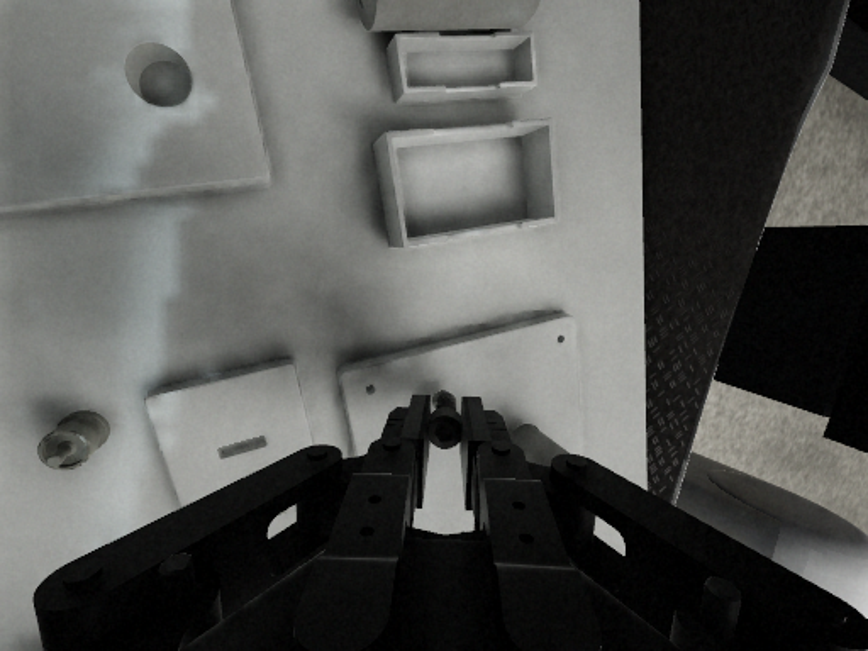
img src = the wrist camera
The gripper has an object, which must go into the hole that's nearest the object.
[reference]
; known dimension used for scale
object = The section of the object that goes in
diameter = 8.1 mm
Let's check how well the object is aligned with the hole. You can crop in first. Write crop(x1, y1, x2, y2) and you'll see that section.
crop(390, 310, 560, 480)
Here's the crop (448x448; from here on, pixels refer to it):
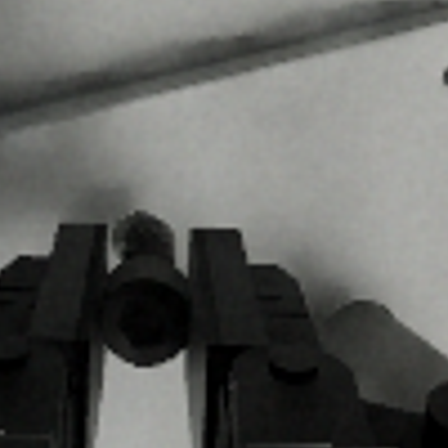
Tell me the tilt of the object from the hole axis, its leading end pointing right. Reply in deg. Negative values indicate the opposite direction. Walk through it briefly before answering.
Leading end at (149, 242)
20 mm back along its center line: (147, 296)
If it were straight, that would be at (201, 293)
The difference has a component of 50.9 px left
At about 6.71 px/mm, that's 50.9 / 6.71 = 7.6 mm
Its back end leans asin(7.6 / 20) = 22° that way, so its leading end points right
Answer: 22
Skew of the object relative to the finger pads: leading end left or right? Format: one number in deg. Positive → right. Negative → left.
1
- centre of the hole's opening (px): (137, 238)
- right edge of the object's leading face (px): (176, 242)
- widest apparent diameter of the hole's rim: 55 px
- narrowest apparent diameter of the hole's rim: 48 px
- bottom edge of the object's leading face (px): (149, 266)
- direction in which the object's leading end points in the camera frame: [0.05, -0.20, 0.98]
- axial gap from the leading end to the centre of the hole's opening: 6.4 mm
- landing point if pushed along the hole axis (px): (135, 228)
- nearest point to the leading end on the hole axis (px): (151, 253)
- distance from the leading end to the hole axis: 1.9 mm
